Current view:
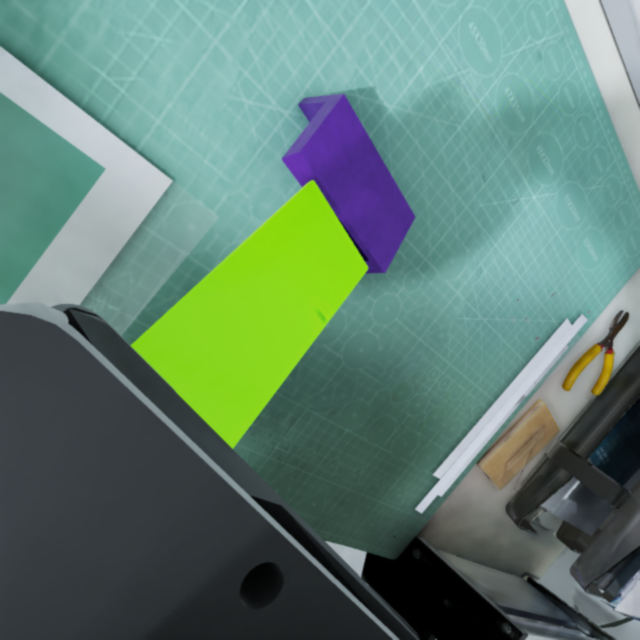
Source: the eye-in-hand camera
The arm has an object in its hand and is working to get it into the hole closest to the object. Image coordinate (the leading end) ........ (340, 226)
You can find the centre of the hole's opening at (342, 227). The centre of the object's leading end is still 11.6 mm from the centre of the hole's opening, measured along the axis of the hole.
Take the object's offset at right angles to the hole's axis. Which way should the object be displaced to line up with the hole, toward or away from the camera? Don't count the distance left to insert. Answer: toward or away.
away
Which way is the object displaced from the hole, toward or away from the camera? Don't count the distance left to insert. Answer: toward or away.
toward
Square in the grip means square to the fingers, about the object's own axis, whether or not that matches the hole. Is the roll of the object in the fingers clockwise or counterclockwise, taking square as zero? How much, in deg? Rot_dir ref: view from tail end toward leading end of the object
clockwise, 1 deg
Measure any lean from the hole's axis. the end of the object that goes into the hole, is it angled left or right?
right
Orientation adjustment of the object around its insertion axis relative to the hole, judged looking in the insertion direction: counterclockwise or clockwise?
clockwise
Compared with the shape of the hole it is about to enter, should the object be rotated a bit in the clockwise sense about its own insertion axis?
Yes
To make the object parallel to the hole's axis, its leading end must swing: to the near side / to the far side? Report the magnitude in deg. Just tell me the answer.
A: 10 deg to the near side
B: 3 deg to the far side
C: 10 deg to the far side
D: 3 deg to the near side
A
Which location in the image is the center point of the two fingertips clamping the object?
(104, 488)
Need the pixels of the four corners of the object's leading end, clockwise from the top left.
(310, 181), (314, 179), (369, 267), (364, 268)
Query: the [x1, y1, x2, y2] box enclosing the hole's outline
[312, 188, 369, 261]
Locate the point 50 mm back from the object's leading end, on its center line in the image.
(280, 293)
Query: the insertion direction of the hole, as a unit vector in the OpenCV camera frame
[0.47, -0.79, 0.39]
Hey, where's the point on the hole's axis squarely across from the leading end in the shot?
(332, 243)
